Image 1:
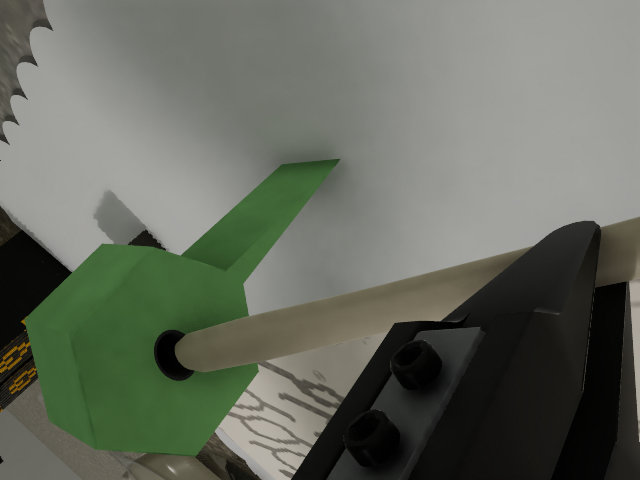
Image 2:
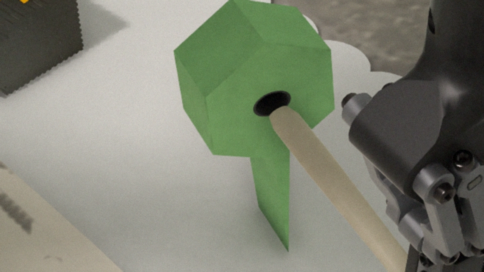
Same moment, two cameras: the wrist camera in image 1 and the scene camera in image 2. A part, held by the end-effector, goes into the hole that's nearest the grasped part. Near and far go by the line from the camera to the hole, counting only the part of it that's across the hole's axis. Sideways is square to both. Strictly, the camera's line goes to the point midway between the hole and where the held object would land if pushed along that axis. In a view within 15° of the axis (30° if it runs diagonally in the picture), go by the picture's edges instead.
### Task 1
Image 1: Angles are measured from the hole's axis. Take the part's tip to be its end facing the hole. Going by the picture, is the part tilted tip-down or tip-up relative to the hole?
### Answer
tip-down
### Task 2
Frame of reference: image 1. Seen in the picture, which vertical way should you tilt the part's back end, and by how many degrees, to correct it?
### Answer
Down, 17°
